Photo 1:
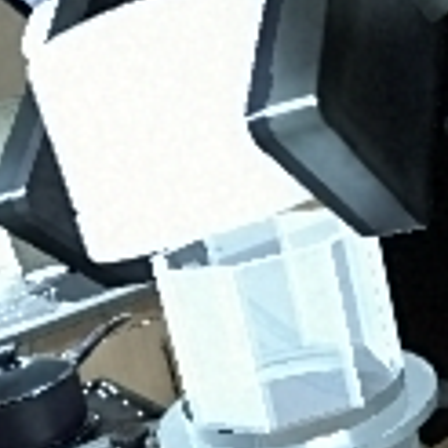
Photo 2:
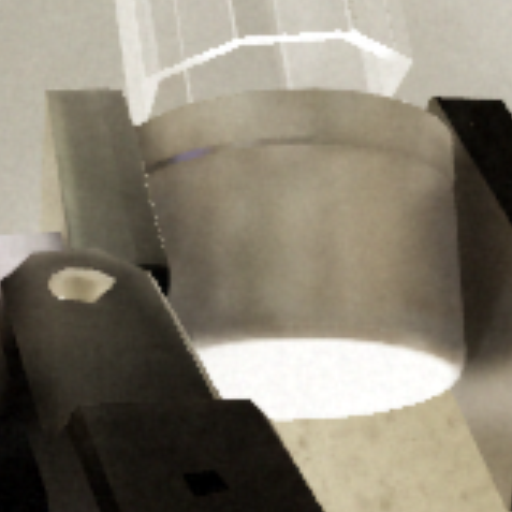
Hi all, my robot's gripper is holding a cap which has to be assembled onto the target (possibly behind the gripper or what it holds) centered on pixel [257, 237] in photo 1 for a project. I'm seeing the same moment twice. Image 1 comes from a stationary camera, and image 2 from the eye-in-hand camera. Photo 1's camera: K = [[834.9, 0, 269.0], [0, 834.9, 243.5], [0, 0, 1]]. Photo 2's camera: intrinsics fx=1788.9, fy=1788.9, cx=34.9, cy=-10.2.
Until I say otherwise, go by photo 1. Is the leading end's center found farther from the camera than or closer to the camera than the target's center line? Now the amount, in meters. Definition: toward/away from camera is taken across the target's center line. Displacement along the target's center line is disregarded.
closer, 0.0043 m
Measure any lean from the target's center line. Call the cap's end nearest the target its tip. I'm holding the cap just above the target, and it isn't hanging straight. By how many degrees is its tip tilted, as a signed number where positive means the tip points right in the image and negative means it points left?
5°
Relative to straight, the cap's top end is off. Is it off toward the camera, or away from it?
away
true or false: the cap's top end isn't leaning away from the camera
false
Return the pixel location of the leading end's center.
(234, 211)
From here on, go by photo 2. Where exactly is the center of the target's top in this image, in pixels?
(269, 93)
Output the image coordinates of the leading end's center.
(279, 153)
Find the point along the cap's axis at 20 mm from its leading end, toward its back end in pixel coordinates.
(292, 365)
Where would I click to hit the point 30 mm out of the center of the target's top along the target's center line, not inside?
(324, 418)
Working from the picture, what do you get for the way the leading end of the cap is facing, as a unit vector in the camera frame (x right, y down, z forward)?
[0.00, -0.89, 0.45]
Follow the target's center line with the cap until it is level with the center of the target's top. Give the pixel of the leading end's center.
(272, 112)
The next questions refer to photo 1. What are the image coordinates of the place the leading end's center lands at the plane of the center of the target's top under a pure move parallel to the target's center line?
(243, 248)
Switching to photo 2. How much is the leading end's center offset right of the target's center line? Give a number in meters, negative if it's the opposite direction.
0.0000
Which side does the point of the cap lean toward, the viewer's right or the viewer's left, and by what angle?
The viewer's right, 6°
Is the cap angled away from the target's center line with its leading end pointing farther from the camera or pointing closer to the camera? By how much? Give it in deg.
farther, 1 degree
